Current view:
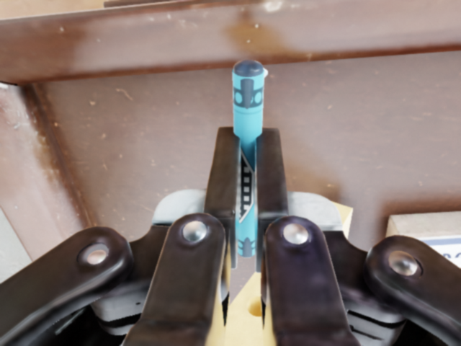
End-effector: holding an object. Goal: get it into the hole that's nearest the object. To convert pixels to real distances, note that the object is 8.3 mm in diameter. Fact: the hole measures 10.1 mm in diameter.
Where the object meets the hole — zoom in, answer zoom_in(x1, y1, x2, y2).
zoom_in(130, 146, 330, 346)
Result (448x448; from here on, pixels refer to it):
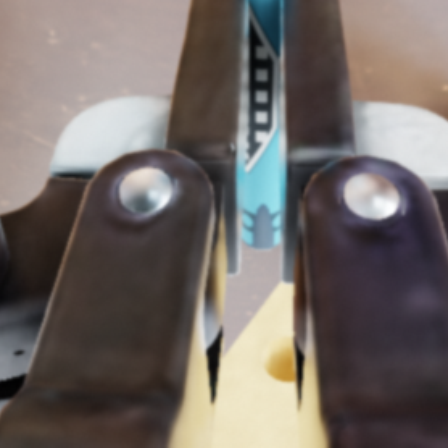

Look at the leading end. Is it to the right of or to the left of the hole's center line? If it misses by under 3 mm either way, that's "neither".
Left

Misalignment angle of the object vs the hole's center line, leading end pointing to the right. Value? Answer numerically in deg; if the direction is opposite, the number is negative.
-2

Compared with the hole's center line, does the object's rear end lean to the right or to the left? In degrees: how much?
Right, 2°

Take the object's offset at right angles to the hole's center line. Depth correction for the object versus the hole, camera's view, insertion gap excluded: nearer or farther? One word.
nearer

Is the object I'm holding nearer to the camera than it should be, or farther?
It's farther than it should be.

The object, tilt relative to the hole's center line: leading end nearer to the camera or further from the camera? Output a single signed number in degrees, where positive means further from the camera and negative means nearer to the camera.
6

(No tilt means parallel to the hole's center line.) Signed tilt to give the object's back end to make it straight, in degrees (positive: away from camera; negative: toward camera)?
+6°
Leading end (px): (262, 237)
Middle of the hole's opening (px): (288, 358)
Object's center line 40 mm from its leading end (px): (263, 61)
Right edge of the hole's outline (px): (314, 359)
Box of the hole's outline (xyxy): [262, 336, 314, 382]
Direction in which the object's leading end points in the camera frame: [0.02, 0.78, 0.63]
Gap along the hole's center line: 29.3 mm
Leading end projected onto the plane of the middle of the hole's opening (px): (265, 343)
